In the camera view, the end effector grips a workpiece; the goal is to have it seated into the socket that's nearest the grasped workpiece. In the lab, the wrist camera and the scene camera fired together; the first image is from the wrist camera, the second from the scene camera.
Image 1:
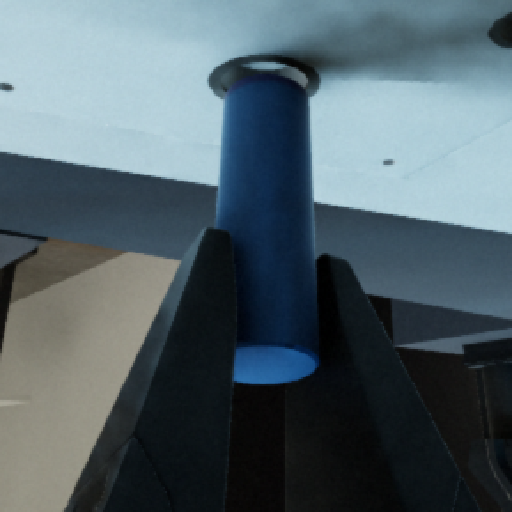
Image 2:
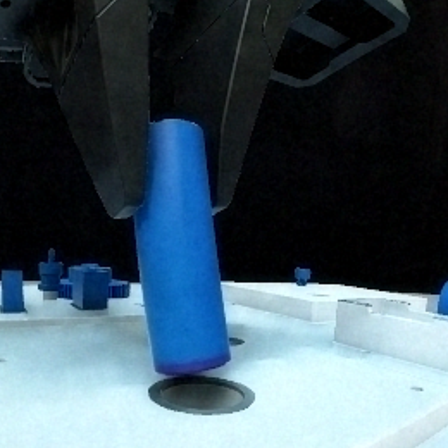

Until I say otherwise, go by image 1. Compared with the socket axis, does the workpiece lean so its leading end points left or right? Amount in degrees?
0 degrees
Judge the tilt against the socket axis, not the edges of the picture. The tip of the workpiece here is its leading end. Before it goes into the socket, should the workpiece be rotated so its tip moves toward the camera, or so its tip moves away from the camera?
It should be rotated so its tip moves toward the camera.
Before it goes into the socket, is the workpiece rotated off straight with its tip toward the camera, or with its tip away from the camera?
It's rotated with its tip away from the camera.
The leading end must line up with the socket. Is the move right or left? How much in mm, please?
0 mm
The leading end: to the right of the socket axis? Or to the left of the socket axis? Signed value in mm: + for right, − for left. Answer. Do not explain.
0
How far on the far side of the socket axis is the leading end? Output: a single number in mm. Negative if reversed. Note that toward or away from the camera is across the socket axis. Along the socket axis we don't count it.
-3
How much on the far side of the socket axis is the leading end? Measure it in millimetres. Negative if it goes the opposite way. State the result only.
-3
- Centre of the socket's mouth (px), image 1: x=264, y=84
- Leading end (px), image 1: x=266, y=100
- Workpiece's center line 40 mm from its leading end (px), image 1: x=263, y=304
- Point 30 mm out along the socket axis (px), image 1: x=263, y=235
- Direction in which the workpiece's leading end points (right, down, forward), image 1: [0.00, -0.75, 0.66]
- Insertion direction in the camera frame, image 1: [-0.01, -0.88, 0.47]
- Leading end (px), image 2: x=193, y=366
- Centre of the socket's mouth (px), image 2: x=202, y=393
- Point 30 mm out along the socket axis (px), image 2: x=210, y=242
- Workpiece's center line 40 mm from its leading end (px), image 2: x=168, y=174
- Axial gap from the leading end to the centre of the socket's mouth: 5 mm
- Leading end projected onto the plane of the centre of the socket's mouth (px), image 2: x=192, y=389
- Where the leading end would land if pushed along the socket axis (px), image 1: x=266, y=77
